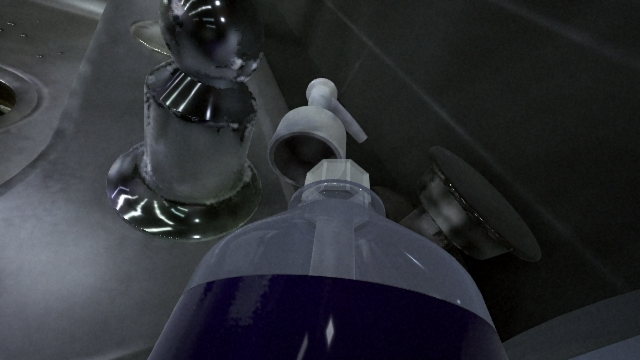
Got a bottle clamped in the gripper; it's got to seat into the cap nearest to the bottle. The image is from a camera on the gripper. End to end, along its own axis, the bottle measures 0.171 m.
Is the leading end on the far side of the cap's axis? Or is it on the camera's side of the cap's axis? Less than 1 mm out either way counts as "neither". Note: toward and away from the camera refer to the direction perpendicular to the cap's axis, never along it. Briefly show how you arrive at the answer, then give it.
Leading end at [337, 182], cap at [305, 162]
Gap along the axis ≈ 5.9 mm
Pushed straight in, it lands at [338, 169]
Its miss has a component of 1.4 px away from the camera
Scale that way ≈ 2.43 px/mm
Offset = 1.4 / 2.43 = 0.6 mm
=> neither

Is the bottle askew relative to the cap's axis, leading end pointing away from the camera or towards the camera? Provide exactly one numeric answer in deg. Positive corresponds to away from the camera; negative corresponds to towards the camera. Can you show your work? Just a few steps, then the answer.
Leading end at [337, 182]
30 mm back along its center line: [330, 288]
If it were straight, that would be at [327, 291]
The difference has a component of 2.7 px towards the camera
At about 1.92 px/mm, that's 2.7 / 1.92 = 1.4 mm
Its back end leans asin(1.4 / 30) = 3° that way, so its leading end points away from the camera
=> 3

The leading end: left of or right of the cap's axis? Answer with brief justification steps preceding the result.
Leading end at [337, 182], cap at [305, 162]
Gap along the axis ≈ 5.9 mm
Pushed straight in, it lands at [338, 169]
Its miss has a component of 34.0 px right
Scale that way ≈ 3.24 px/mm
Offset = 34.0 / 3.24 = 10.5 mm
=> right

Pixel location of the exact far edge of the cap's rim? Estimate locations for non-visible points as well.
[303, 184]

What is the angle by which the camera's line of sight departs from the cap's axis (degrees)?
42

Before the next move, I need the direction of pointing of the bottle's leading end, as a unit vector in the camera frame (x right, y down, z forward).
[0.10, -0.67, 0.74]
